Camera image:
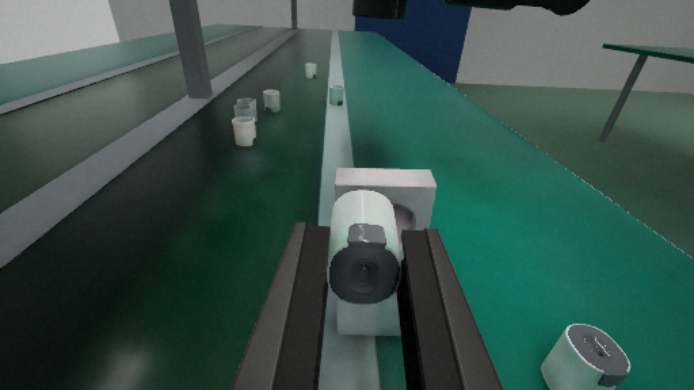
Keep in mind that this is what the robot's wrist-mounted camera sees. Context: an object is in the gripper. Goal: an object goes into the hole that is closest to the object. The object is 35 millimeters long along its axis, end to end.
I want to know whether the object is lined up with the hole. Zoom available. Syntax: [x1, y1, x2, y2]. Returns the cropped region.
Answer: [260, 130, 480, 350]
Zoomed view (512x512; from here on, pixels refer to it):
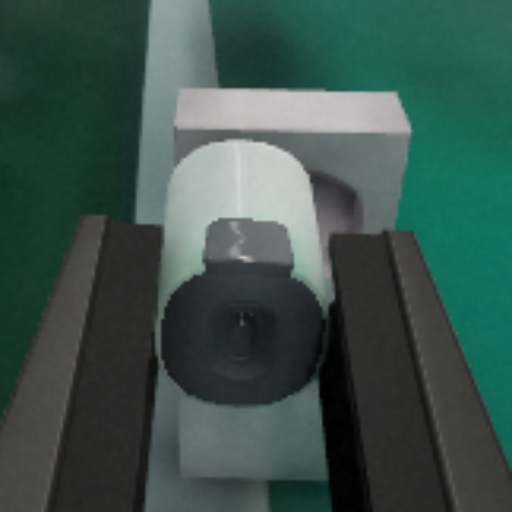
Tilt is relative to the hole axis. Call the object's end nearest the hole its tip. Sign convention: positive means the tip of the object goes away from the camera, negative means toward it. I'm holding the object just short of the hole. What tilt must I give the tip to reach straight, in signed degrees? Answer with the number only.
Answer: -2
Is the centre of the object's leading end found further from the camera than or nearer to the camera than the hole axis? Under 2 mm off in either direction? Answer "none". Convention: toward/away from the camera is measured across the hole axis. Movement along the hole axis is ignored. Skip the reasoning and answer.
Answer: Nearer
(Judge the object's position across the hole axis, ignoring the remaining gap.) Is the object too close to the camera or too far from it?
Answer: Too close
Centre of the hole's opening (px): (297, 229)
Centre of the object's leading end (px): (238, 210)
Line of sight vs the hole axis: 37°
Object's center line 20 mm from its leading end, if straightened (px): (239, 280)
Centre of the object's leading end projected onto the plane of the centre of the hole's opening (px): (237, 167)
